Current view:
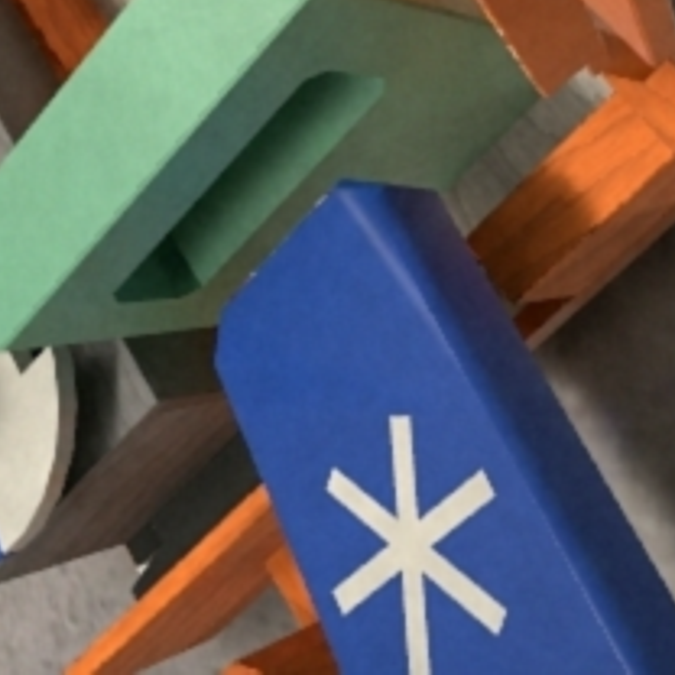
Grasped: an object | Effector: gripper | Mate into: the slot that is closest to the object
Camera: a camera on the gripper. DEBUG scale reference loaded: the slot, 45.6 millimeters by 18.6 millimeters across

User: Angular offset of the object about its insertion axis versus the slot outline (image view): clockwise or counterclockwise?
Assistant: counterclockwise
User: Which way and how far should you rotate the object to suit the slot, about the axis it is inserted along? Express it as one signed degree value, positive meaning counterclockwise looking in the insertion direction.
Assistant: -7°
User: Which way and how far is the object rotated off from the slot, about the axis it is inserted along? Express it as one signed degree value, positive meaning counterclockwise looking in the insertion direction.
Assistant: +7°
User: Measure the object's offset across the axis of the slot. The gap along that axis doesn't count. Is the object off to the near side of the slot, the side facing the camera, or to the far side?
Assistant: far
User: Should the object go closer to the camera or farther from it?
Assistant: Closer
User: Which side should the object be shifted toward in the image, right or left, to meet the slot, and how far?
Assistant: Left, 2.2 mm
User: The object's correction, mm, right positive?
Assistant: -2.2 mm
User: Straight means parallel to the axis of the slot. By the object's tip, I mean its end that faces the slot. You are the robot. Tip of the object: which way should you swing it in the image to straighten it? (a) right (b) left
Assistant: b
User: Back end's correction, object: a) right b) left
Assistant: a
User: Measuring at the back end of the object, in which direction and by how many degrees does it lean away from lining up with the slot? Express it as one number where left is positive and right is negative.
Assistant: +7°
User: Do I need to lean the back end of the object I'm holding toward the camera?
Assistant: No.
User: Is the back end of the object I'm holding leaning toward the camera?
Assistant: Yes.
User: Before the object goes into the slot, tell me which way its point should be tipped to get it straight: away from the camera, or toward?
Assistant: Toward
